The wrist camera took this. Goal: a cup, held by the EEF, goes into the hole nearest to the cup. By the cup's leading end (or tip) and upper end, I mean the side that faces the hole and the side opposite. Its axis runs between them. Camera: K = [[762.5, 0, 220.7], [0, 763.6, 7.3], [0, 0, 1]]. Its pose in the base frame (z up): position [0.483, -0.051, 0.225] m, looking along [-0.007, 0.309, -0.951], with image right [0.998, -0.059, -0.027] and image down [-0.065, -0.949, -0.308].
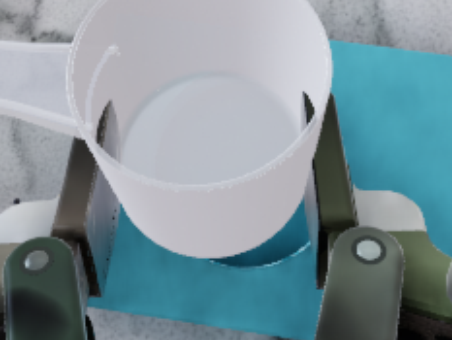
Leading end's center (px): (211, 160)
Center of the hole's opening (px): (246, 163)
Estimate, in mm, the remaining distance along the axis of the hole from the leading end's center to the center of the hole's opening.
Hard to tell from nearly end-on: about 14 to 34 mm. A look from the side would settle it.
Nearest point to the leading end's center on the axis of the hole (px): (246, 155)
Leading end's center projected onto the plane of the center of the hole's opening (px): (214, 167)
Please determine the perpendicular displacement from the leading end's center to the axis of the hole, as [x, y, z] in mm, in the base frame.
[8.0, 0.5, 0.0]
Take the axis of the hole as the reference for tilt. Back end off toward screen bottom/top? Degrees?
Toward screen top, 13.9°
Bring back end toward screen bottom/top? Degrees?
Toward screen bottom, 13.9°
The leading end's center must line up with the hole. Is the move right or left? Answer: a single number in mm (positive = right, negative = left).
8
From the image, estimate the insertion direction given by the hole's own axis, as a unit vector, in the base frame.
[0.00, 0.00, -1.00]
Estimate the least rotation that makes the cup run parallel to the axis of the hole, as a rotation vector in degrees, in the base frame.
[14, 0, 0]
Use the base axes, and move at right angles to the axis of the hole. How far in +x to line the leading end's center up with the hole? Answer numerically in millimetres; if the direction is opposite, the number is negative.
8
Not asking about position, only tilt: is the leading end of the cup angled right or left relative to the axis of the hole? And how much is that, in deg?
Right, 0.8 degrees
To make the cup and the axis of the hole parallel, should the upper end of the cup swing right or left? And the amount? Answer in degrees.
Right, 0.8 degrees
